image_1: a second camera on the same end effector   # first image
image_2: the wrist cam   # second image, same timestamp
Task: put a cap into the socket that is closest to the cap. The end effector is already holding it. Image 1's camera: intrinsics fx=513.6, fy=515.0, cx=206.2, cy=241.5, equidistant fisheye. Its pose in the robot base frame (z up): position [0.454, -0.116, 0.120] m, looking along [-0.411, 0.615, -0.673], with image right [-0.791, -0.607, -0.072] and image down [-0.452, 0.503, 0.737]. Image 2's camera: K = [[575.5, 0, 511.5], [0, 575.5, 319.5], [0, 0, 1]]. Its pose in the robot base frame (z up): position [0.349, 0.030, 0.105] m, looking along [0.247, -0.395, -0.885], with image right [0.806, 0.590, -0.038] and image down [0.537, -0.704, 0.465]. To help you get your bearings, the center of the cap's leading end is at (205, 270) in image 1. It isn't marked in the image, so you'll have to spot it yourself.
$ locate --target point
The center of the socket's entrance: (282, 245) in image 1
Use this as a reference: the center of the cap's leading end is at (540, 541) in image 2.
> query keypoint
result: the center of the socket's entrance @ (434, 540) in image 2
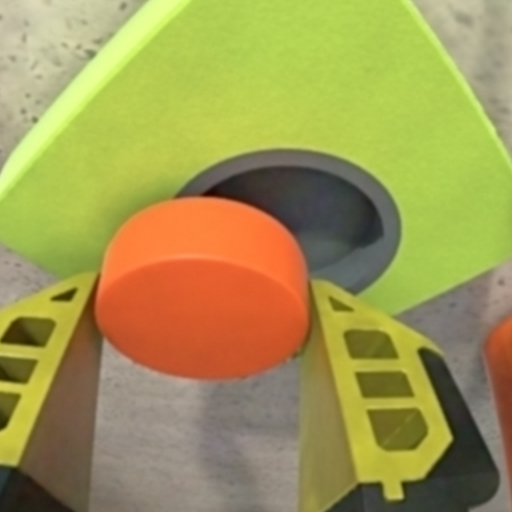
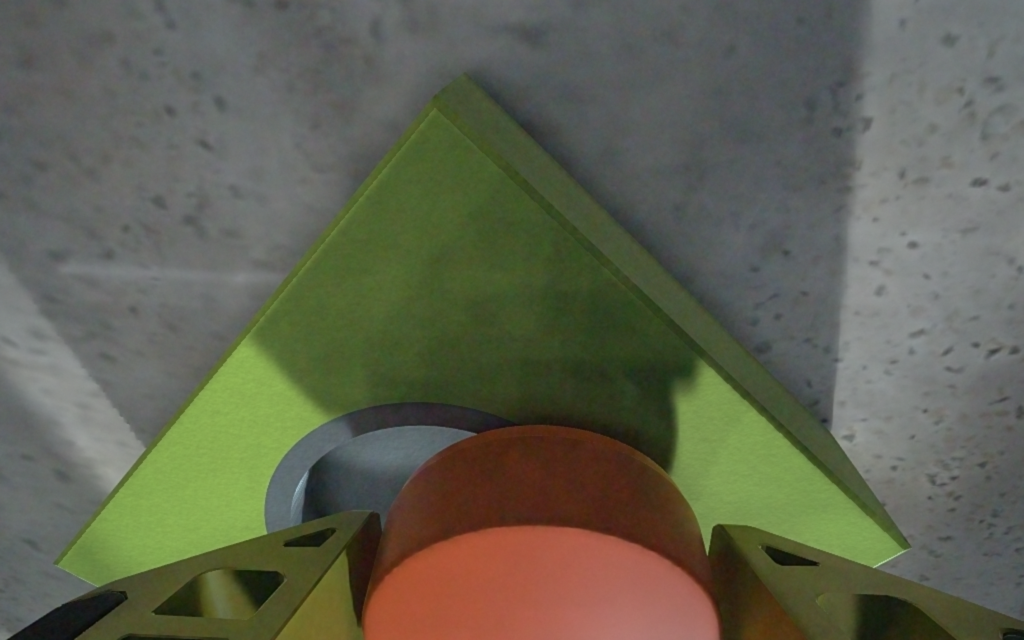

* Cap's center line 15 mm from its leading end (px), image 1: (201, 318)
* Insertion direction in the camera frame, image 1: [0.07, -0.74, 0.67]
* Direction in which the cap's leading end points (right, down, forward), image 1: [0.06, -0.72, 0.69]
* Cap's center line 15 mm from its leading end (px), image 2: (539, 626)
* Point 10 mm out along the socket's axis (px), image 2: (425, 589)
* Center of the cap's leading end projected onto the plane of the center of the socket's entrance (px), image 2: (540, 519)
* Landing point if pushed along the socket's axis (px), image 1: (207, 256)

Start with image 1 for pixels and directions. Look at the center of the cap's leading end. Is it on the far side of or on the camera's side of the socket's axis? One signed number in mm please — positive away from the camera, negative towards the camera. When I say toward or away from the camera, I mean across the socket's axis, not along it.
5

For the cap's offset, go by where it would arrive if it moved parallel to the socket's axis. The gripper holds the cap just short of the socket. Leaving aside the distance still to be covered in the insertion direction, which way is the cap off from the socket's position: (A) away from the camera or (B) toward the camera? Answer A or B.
A

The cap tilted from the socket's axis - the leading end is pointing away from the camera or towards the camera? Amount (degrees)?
Away, 1.4°

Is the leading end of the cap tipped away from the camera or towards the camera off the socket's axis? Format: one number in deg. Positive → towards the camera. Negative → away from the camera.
-1.4

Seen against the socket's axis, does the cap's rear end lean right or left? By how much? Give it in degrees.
Right, 0.7°

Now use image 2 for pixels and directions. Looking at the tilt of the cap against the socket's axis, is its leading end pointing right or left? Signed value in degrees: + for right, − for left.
0.5

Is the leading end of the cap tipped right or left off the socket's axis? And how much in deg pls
Right, 0.5°

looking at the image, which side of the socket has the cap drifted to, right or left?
right

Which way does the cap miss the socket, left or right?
right
